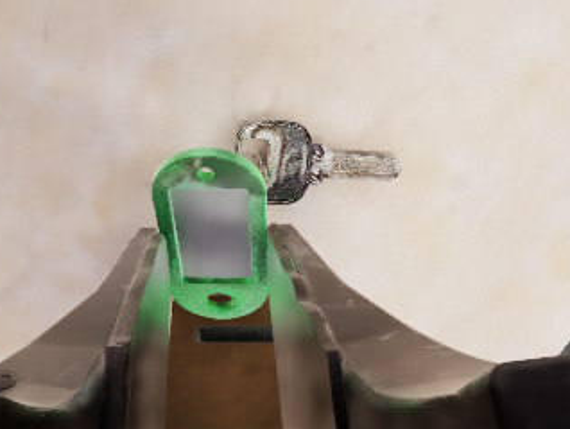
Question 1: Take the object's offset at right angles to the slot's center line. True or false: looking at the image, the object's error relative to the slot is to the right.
False
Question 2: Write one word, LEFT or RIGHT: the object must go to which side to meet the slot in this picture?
RIGHT
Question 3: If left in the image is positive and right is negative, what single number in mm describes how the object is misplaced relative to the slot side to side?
+5.4 mm
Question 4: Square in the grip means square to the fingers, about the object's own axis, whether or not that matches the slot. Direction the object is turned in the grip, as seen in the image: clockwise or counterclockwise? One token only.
clockwise
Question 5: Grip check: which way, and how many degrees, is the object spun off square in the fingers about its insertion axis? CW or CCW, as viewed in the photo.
CW 7°
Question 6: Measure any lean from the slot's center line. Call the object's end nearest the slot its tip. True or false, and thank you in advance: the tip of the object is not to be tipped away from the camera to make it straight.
False
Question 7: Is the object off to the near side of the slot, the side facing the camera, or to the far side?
near
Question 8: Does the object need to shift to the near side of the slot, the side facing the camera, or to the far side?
far
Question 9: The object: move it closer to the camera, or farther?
Farther
